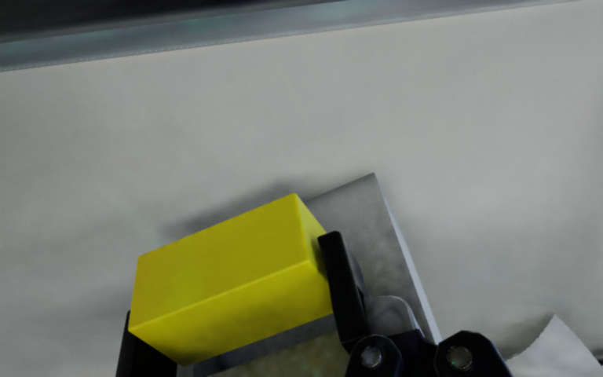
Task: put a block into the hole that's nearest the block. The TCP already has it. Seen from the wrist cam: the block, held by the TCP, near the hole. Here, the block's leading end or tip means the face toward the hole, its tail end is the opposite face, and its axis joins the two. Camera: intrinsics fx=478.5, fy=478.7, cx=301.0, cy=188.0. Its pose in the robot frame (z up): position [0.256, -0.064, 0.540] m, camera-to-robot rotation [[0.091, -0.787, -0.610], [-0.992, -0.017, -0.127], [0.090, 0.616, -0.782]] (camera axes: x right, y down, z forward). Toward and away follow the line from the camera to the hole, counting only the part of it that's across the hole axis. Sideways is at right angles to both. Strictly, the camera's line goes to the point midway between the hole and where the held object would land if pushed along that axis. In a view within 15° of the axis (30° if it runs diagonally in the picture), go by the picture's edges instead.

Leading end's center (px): (260, 302)
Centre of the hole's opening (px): (270, 315)
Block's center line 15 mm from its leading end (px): (239, 280)
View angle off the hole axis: 44°
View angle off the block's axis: 42°
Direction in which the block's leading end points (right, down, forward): [0.39, 0.65, 0.65]
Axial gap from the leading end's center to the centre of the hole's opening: 7.9 mm
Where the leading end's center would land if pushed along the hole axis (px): (271, 315)
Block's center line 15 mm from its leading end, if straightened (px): (239, 277)
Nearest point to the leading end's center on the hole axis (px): (259, 303)
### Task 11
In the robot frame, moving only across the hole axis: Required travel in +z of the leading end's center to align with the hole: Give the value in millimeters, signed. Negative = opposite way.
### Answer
0.0
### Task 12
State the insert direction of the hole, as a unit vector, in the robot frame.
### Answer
[-0.87, -0.50, 0.00]
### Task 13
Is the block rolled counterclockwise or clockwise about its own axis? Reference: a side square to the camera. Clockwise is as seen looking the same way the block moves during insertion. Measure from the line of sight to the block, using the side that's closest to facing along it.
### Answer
Clockwise
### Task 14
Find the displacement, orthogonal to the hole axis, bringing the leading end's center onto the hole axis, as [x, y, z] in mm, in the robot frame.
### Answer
[-0.1, 0.3, 0.0]
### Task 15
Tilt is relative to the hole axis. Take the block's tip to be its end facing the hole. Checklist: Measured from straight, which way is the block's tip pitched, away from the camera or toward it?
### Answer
The tip is pitched 4° away from the camera.
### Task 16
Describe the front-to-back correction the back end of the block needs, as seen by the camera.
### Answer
Leaning away from the camera
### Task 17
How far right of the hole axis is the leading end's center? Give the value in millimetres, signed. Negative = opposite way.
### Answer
+0.3
